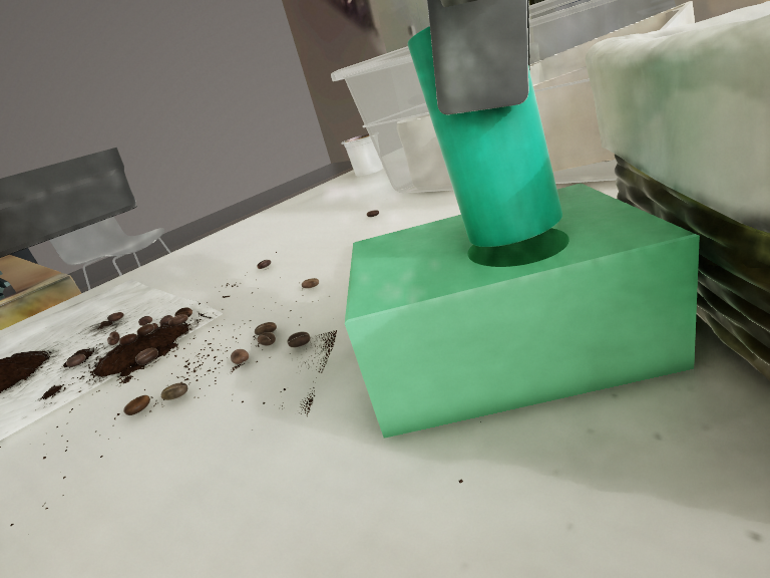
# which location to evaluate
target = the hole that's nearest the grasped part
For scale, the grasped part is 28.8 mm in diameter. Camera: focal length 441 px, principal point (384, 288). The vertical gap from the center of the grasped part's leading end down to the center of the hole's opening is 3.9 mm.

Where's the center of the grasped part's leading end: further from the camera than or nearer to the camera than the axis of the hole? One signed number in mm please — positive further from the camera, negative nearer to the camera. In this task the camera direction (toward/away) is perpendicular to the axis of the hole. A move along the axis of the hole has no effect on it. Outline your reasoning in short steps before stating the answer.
Leading end at (514, 227), hole at (516, 245)
Gap along the axis ≈ 3.9 mm
Pushed straight in, it lands at (516, 239)
Its miss has a component of 6.1 px further from the camera
Scale that way ≈ 1.19 px/mm
Offset = 6.1 / 1.19 = 5.1 mm
Answer: +5.1
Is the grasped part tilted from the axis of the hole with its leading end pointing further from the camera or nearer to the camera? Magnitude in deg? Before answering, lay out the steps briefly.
Leading end at (514, 227)
30 mm back along its center line: (488, 132)
If it were straight, that would be at (500, 129)
The difference has a component of 0.6 px further from the camera
At about 0.52 px/mm, that's 0.6 / 0.52 = 1.2 mm
Its tail end leans asin(1.2 / 30) = 2° that way, so its leading end points nearer to the camera
Answer: 2° nearer
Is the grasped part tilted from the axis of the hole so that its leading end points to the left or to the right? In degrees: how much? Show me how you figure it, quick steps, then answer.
Leading end at (514, 227)
30 mm back along its center line: (488, 132)
If it were straight, that would be at (500, 129)
The difference has a component of 12.6 px to the left
At about 3.65 px/mm, that's 12.6 / 3.65 = 3.5 mm
Its tail end leans asin(3.5 / 30) = 7° that way, so its leading end points to the right
Answer: 7° right
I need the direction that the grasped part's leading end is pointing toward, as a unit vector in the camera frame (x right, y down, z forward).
[0.35, 0.87, 0.34]
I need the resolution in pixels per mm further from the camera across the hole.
1.2
